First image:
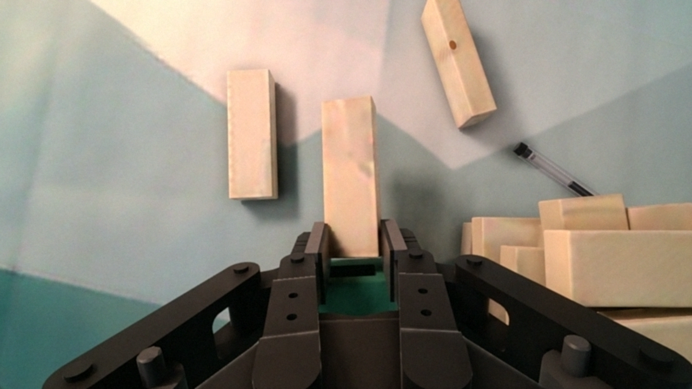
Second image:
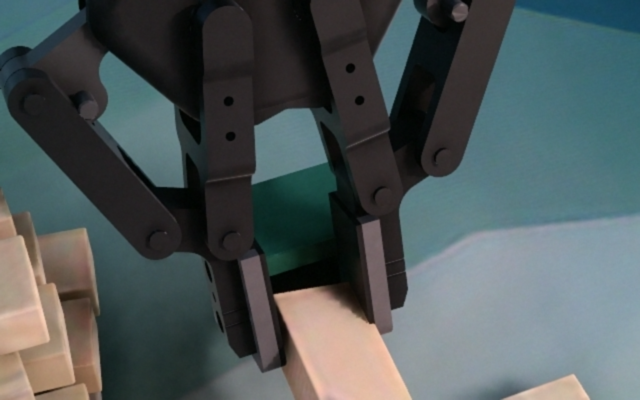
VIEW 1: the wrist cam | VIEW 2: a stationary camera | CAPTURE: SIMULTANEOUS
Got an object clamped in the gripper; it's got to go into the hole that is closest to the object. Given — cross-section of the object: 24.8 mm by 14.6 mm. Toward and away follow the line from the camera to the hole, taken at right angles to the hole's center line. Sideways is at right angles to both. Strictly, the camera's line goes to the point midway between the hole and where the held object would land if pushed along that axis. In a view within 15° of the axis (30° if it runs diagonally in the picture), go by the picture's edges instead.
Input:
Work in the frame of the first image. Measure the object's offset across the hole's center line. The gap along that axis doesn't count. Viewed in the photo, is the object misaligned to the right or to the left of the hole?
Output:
Right
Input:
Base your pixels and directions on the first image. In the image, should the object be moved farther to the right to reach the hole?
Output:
No
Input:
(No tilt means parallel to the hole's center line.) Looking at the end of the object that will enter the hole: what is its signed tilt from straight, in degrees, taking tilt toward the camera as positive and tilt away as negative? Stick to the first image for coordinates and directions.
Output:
14.3°
